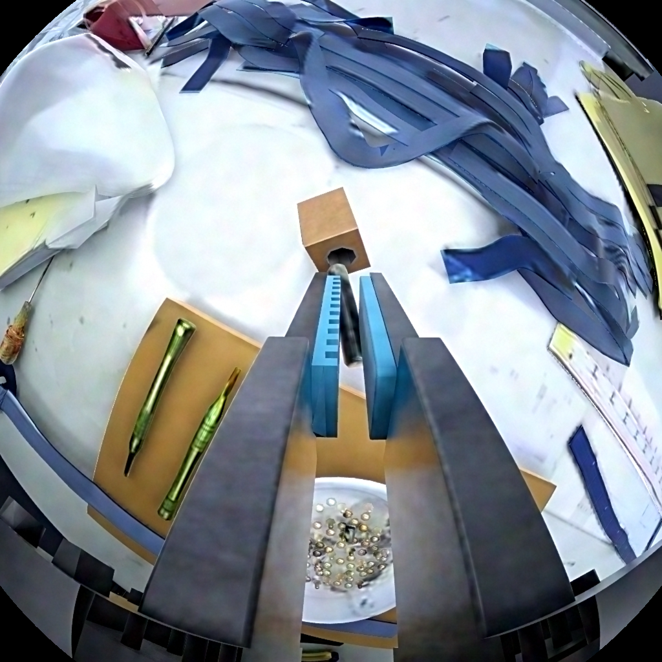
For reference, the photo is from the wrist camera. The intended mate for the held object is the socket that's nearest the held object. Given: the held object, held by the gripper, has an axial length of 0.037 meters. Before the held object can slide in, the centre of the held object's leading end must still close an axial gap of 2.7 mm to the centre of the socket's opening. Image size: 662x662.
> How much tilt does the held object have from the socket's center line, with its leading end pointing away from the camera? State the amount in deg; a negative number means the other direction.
0

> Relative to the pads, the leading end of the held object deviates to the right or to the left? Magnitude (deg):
10 degrees left

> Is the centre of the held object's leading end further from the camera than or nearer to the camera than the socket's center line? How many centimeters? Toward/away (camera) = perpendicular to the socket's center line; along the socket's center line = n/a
0.19 cm further

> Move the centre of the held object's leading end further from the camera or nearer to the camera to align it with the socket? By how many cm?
0.19 cm nearer

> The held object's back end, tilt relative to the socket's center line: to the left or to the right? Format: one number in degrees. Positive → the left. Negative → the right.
1

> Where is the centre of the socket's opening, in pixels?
(341, 257)

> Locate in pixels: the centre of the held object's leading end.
(336, 268)

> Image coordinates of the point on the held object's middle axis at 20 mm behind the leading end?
(346, 314)

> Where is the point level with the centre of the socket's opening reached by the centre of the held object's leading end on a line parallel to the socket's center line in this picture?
(335, 262)
